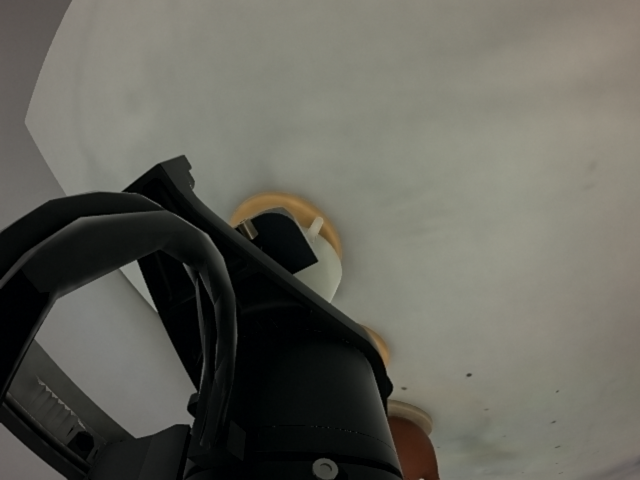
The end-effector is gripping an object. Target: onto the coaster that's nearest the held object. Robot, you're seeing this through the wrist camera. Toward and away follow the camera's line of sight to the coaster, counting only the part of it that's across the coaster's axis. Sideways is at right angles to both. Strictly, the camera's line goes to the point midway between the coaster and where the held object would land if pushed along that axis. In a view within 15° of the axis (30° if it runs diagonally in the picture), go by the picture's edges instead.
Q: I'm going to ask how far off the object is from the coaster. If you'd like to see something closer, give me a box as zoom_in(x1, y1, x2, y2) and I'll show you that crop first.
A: zoom_in(200, 150, 470, 420)
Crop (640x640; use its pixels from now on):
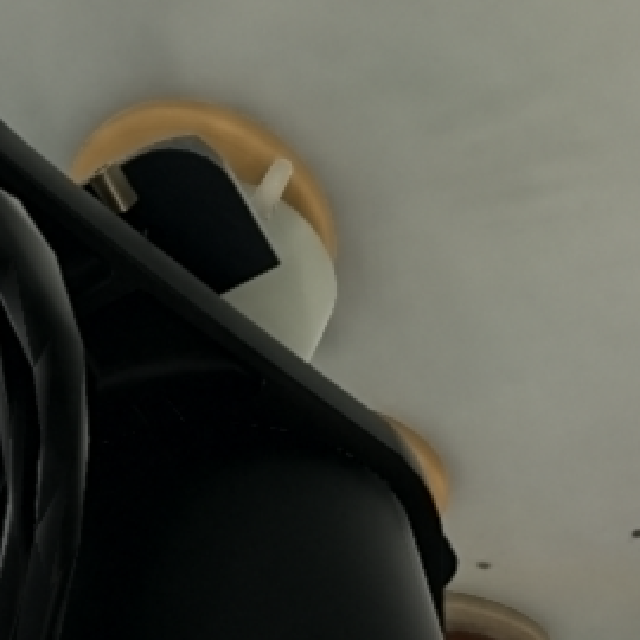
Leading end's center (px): (229, 270)
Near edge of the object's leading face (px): (279, 194)
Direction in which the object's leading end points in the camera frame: [0.28, -0.51, 0.82]
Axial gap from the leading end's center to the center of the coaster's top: 3 mm
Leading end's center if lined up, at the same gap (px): (185, 247)
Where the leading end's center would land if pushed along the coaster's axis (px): (233, 263)

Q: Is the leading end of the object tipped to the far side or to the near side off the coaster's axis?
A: Far side

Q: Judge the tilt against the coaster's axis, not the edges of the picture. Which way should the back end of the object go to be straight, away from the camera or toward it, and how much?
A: Away from the camera, 2 degrees.

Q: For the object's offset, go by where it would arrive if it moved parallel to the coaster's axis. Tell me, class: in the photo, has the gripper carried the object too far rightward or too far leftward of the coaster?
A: It has carried it too far rightward.

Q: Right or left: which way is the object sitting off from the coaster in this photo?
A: right
